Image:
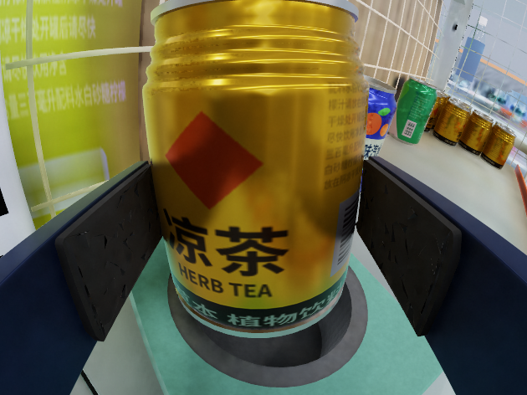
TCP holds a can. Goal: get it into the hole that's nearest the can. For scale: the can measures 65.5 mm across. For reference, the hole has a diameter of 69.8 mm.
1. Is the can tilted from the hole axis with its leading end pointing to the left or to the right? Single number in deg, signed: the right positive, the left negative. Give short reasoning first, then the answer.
Leading end at [259, 272]
50 mm back along its center line: [256, 144]
If it were straight, that would be at [292, 158]
The difference has a component of 40.4 px to the left
At about 3.34 px/mm, that's 40.4 / 3.34 = 12.1 mm
Its top leans asin(12.1 / 50) = 14° that way, so its leading end points to the right
So: 14
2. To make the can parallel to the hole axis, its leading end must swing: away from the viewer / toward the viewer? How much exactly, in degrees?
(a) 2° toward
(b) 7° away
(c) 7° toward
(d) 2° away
b
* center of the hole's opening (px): [273, 288]
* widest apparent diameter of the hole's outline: 168 px
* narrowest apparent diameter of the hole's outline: 131 px
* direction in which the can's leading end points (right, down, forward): [0.01, 0.91, 0.41]
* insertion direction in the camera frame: [-0.19, 0.81, 0.56]
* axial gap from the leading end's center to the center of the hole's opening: 9.5 mm
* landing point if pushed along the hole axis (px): [255, 286]
